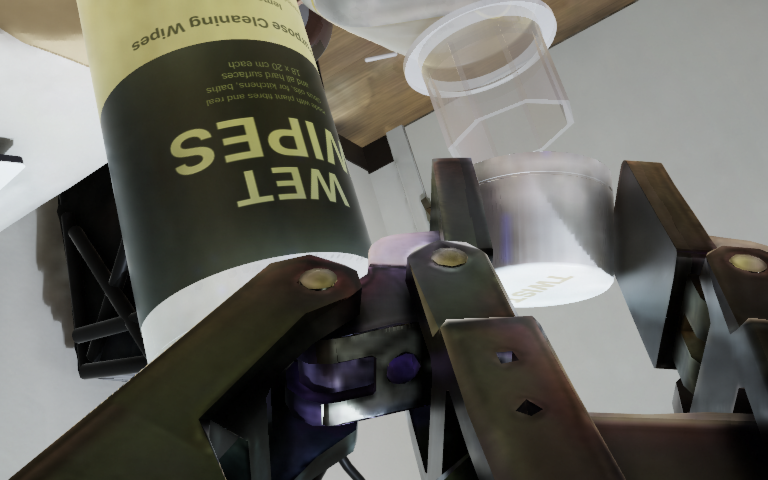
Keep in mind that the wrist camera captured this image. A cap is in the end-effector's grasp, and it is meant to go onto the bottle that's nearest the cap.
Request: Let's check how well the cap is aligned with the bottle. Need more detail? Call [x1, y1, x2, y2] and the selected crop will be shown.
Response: [410, 30, 720, 340]
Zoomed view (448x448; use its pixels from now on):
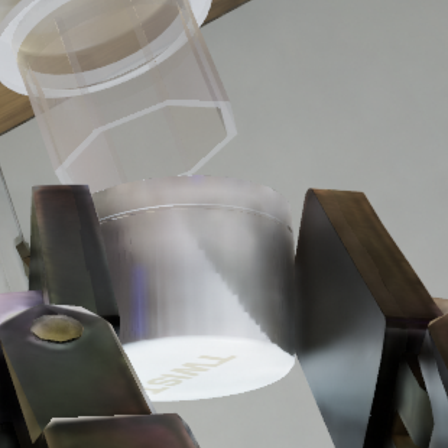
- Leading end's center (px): (172, 223)
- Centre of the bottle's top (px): (148, 152)
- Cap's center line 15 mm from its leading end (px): (179, 326)
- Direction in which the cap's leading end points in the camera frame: [-0.01, -0.94, 0.33]
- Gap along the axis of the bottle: 9.2 mm
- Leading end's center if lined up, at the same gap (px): (170, 210)
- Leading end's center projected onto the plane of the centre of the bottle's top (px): (150, 166)

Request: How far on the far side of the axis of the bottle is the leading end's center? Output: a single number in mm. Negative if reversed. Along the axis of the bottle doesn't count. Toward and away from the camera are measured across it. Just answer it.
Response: 4.8

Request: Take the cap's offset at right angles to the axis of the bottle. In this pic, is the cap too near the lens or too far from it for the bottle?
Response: Too far

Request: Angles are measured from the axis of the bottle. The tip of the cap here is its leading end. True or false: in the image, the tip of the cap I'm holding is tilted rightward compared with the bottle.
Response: True
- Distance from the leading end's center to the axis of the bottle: 4.8 mm
